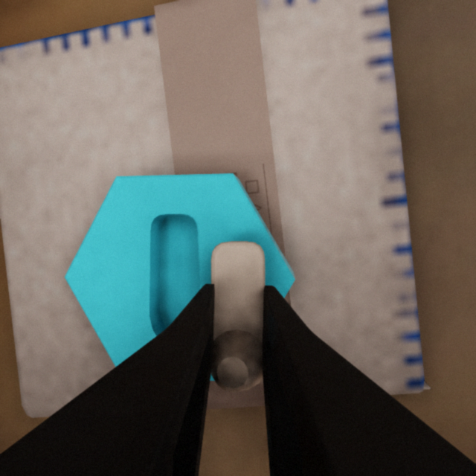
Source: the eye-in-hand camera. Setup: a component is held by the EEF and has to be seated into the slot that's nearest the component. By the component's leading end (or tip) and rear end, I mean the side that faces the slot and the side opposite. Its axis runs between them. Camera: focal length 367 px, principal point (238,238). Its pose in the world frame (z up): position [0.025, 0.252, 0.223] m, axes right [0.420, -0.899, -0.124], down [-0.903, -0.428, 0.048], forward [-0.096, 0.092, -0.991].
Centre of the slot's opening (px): (174,278)
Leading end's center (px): (240,310)
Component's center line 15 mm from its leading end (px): (234,320)
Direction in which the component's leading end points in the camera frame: [0.12, 0.00, 0.99]
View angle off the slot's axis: 19.1 deg
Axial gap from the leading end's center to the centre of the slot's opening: 9.3 mm
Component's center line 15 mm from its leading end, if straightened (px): (233,323)
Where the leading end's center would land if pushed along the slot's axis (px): (243,304)
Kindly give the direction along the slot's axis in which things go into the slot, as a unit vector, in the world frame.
[0.00, 0.00, -1.00]
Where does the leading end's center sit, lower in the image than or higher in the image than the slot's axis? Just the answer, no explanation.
Lower
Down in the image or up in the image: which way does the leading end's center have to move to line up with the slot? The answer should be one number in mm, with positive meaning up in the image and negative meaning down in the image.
8.8
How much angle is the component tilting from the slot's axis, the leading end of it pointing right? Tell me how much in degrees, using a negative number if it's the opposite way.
-0.1
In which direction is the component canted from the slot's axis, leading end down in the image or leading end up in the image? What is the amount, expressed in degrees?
Down, 2.6 deg
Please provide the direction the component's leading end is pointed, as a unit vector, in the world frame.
[-0.04, -0.02, -1.00]
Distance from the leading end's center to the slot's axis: 26.8 mm
